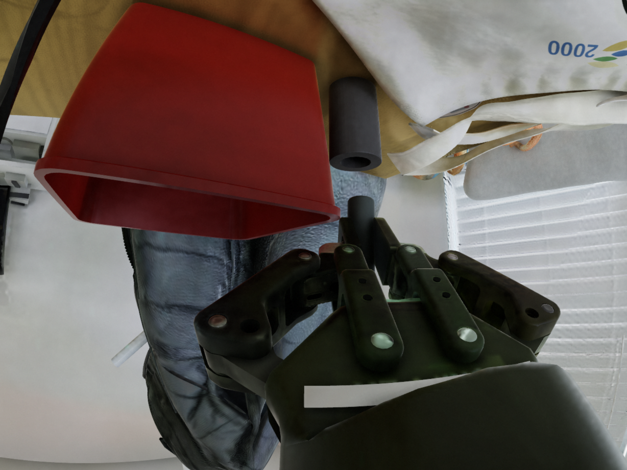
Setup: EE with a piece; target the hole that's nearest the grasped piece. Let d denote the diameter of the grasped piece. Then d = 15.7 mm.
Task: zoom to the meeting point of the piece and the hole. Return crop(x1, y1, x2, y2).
crop(290, 150, 410, 270)
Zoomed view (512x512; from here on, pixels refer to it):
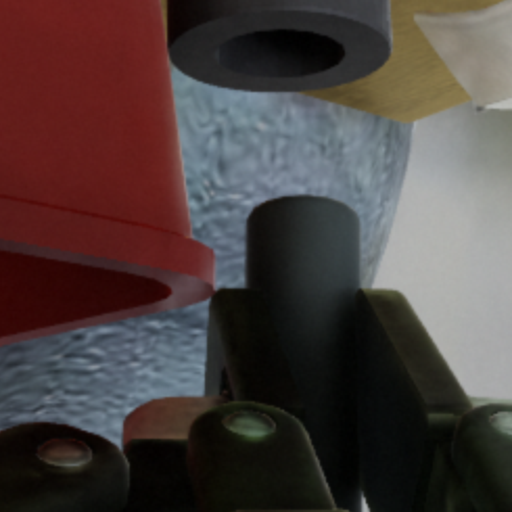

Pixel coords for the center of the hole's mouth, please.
[280, 54]

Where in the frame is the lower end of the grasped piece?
[303, 211]

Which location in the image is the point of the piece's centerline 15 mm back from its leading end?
[303, 315]

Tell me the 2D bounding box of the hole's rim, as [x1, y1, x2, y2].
[214, 29, 345, 78]

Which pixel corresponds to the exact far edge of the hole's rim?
[281, 78]

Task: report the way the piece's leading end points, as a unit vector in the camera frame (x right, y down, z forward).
[0.04, -0.97, 0.24]

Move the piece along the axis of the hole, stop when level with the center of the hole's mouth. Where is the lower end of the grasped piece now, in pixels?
[298, 54]

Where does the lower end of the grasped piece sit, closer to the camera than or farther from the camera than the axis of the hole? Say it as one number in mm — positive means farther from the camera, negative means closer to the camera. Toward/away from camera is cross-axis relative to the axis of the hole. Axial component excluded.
0

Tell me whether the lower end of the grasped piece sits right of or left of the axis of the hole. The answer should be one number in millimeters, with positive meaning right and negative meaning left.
3

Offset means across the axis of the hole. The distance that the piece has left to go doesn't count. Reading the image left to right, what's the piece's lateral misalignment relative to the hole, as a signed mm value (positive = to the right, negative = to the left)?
+3 mm

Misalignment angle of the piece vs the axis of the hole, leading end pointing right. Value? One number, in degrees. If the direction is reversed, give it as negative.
1

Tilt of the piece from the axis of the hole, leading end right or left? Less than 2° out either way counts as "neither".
neither

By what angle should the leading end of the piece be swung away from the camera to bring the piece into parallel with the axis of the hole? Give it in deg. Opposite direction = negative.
-6

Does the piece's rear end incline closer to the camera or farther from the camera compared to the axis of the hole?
closer
